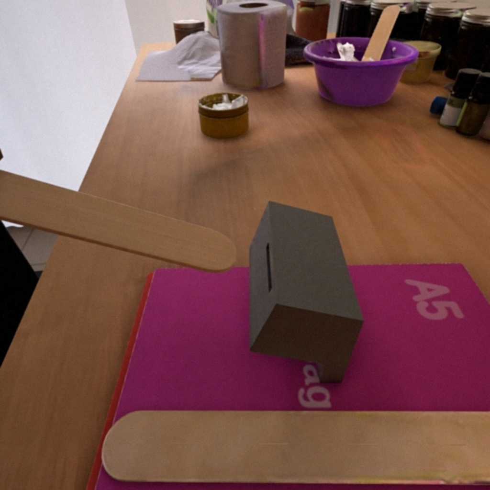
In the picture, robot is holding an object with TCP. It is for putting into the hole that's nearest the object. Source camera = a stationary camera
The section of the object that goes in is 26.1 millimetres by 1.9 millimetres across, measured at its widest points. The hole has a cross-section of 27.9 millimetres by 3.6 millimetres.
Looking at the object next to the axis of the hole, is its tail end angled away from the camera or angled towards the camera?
Towards

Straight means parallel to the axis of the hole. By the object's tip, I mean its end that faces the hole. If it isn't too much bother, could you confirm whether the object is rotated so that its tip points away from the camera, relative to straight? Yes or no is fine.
Yes

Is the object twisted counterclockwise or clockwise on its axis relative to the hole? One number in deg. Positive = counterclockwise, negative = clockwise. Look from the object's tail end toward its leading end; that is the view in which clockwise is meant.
2

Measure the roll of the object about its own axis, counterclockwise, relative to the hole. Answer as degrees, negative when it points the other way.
2

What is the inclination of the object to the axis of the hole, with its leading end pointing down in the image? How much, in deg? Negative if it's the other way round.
3

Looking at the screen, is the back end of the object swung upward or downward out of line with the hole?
upward
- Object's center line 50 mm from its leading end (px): (118, 224)
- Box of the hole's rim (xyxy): [266, 241, 271, 293]
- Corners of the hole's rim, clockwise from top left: (268, 241), (271, 288), (268, 293), (266, 247)
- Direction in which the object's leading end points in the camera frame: [0.93, 0.27, 0.24]
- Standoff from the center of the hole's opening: 13.9 mm
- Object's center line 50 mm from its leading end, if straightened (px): (117, 231)
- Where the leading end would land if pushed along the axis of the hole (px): (267, 263)
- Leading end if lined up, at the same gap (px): (237, 259)
